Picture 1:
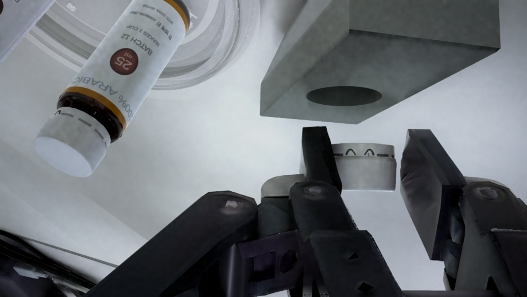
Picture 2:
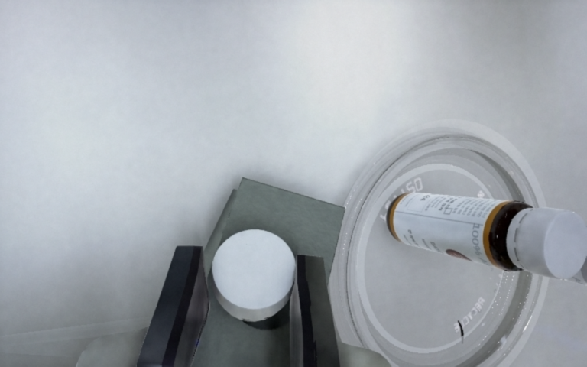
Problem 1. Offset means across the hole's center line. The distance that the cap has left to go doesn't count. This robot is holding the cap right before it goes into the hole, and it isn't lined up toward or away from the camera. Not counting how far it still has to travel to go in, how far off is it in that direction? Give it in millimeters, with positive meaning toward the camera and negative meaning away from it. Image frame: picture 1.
+0.6 mm
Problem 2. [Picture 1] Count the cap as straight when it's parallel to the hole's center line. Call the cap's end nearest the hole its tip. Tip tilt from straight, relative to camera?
6° toward the camera.
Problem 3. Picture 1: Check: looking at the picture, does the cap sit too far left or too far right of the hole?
Too far right
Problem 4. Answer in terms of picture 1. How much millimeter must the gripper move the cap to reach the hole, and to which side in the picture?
4.8 mm to the left
